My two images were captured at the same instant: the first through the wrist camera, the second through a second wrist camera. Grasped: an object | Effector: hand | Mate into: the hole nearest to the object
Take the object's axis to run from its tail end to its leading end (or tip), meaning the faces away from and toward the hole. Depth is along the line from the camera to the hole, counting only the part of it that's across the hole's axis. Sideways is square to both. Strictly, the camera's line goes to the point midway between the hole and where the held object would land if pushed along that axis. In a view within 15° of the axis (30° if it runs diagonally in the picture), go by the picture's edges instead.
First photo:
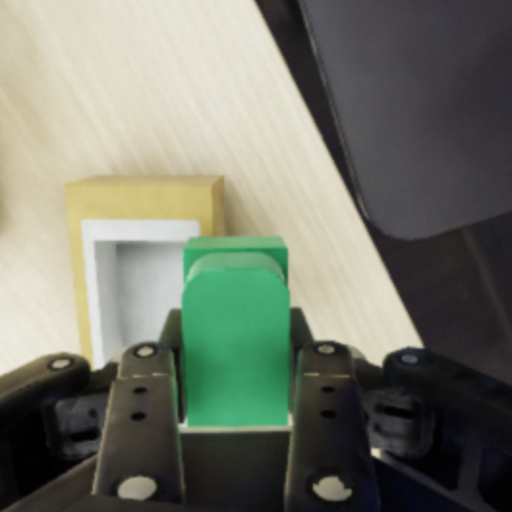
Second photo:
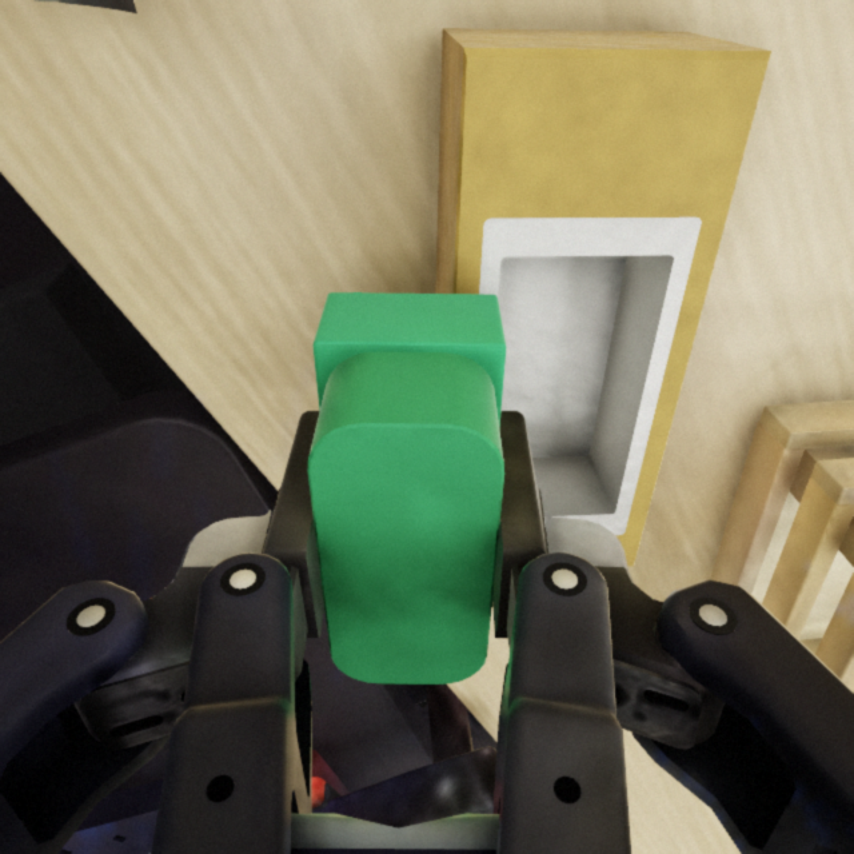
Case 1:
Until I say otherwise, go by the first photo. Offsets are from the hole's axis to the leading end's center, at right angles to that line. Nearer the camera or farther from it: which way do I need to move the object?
Farther from it.
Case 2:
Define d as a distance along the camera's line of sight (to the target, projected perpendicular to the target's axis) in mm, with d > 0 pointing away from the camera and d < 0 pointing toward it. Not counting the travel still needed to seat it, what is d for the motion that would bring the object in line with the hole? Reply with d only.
16.6
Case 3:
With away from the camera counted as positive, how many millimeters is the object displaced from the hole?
-16.6 mm
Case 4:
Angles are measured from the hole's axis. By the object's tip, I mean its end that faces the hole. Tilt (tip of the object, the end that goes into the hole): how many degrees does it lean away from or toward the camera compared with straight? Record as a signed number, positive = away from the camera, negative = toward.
3°
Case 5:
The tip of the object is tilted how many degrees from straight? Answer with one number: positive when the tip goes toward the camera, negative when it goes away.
-3°
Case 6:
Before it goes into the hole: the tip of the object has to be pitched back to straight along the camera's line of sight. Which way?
Toward the lens
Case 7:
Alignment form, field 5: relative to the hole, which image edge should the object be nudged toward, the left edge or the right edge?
Left edge
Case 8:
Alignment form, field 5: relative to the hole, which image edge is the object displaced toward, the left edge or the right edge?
Right edge
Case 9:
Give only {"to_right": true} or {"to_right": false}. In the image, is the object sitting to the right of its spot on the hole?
{"to_right": true}
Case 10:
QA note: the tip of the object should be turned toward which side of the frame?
Right
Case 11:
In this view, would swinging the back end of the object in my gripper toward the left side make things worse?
No
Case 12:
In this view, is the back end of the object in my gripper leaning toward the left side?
No
